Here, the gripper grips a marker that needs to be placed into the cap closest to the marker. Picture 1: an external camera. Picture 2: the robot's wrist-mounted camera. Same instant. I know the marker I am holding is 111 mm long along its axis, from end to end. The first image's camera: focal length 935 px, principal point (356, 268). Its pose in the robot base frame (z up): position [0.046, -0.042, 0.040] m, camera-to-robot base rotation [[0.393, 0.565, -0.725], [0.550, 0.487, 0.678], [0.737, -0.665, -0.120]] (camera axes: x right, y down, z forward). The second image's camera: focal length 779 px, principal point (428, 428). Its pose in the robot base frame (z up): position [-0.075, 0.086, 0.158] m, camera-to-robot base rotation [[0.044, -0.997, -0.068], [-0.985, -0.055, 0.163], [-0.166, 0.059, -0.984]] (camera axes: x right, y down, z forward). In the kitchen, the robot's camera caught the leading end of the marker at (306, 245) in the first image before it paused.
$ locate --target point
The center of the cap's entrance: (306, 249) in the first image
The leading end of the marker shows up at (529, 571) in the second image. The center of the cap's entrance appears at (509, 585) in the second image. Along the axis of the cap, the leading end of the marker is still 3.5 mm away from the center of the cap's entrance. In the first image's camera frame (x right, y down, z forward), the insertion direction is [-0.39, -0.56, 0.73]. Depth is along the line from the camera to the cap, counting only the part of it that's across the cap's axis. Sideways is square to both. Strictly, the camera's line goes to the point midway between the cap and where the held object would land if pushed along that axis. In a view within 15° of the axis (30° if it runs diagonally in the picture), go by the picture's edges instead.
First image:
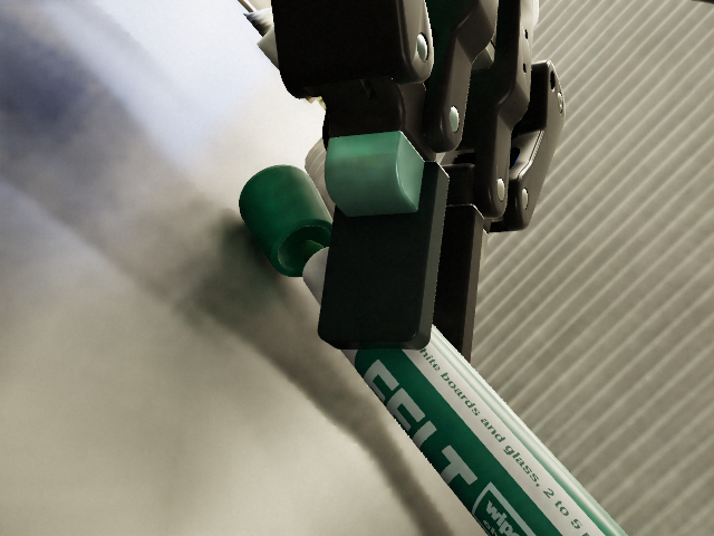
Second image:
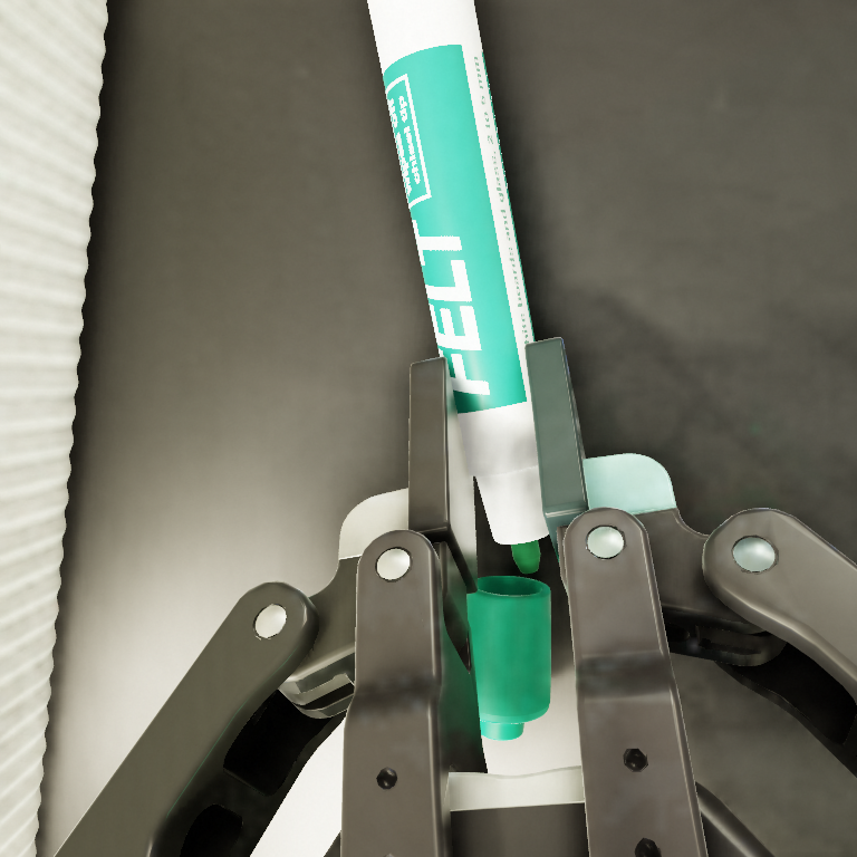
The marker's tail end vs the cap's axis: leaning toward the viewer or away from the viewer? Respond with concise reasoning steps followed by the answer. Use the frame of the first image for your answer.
Leading end at (306, 245)
50 mm back along its center line: (442, 404)
If it were straight, that would be at (403, 394)
The difference has a component of 35.4 px away from the viewer
At about 3.3 px/mm, that's 35.4 / 3.3 = 10.7 mm
Its tail end leans asin(10.7 / 50) = 12° that way, so its leading end points toward the viewer
Final answer: away

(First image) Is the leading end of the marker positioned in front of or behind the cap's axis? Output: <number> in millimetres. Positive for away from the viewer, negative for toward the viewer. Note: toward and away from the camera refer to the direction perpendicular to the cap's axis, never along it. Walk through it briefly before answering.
The first image: leading end at (306, 245), cap at (306, 249)
The second image: leading end at (529, 571), cap at (509, 585)
Let g be the gap along the axis, d the offset away from the first image's camera, and s the offset to the right in the first image
s ≈ 0.5 mm
In the first image it looks -0.8 mm out along the axis: 0.65 g + 0.76 d = -0.8
In the second image it looks 2.9 mm out along the axis: 0.97 g + 0.07 d - 0.25 s = 2.9
Solving: g = 3.4 mm, d = -4.0 mm
Final answer: -4.0

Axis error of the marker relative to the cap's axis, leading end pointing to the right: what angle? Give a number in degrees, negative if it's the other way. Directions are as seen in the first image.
-6

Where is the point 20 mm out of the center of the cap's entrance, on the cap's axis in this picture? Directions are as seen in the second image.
(514, 483)

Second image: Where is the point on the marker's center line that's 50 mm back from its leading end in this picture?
(479, 311)

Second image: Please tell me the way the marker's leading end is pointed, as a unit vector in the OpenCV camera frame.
[0.20, 0.98, 0.09]

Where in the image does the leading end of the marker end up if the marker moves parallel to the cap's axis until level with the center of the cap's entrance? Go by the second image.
(528, 589)

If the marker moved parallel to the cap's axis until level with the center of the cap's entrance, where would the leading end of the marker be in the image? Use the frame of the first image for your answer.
(300, 236)
